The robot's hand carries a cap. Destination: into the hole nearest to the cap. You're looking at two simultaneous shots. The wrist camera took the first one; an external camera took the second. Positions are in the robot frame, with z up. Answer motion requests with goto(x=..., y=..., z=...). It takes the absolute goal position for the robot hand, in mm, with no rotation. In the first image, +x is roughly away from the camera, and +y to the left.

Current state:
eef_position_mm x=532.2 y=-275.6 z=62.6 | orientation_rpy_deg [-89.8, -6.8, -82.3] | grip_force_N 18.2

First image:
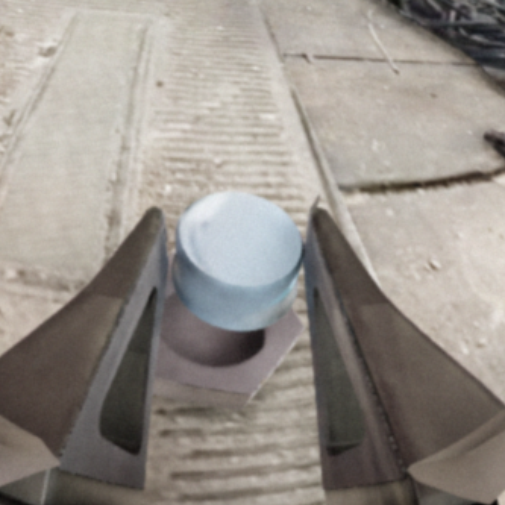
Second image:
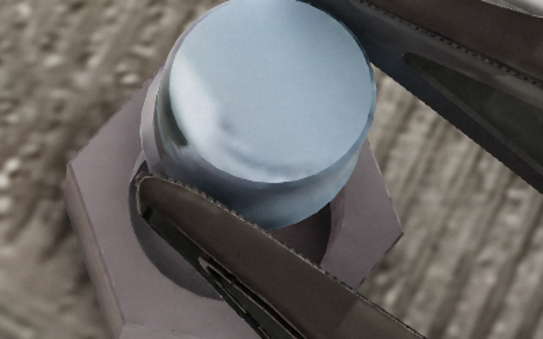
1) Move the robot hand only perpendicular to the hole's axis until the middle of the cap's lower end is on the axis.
goto(x=528.2, y=-271.9, z=62.6)
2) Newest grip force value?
18.2 N
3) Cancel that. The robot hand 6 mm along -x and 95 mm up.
goto(x=526.2, y=-275.6, z=157.6)
